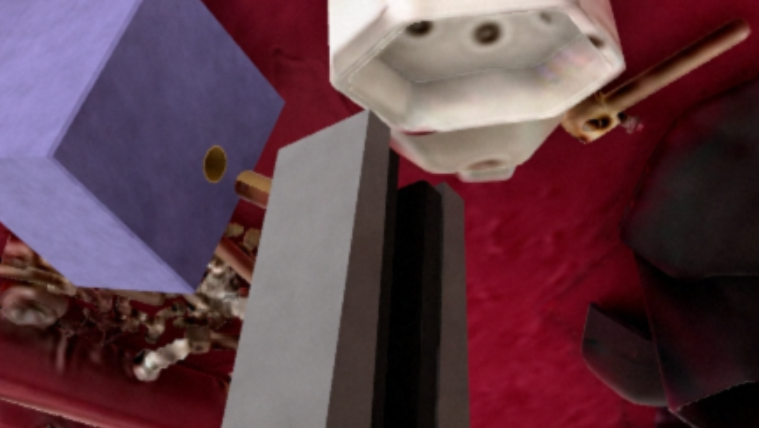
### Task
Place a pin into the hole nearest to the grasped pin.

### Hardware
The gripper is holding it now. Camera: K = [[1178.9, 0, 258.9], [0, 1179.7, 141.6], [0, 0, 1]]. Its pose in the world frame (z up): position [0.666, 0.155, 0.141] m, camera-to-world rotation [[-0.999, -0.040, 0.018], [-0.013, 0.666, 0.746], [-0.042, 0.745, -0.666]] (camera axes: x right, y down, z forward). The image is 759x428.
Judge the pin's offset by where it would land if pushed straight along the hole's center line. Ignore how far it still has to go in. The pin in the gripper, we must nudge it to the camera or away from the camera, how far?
Away from the camera, 2 mm.

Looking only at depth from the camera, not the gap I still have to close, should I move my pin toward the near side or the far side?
Toward the far side.

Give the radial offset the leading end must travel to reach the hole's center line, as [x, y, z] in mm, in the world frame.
[-1.3, -0.3, -3.1]

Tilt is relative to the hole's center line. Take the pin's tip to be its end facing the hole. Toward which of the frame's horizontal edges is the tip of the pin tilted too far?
Toward the top edge

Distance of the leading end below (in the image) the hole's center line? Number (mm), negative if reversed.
+2

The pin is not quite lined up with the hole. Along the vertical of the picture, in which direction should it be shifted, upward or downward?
Upward

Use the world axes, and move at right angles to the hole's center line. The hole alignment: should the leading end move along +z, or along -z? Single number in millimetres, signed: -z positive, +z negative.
+3

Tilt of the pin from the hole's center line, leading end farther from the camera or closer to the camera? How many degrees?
farther, 13°

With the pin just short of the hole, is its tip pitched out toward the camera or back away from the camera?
Back away from the camera

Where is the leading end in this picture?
(241, 182)

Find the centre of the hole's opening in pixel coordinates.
(215, 164)

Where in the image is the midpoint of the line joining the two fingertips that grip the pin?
(371, 182)

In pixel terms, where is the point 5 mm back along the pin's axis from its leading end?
(263, 192)

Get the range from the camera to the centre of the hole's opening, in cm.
16.2 cm

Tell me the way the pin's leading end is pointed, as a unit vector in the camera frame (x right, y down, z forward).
[-0.57, -0.24, 0.79]

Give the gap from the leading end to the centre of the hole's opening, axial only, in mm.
7 mm

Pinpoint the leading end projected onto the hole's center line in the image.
(253, 162)

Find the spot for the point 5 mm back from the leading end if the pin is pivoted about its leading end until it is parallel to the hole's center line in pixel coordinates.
(270, 181)

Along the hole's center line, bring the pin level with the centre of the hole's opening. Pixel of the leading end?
(203, 182)
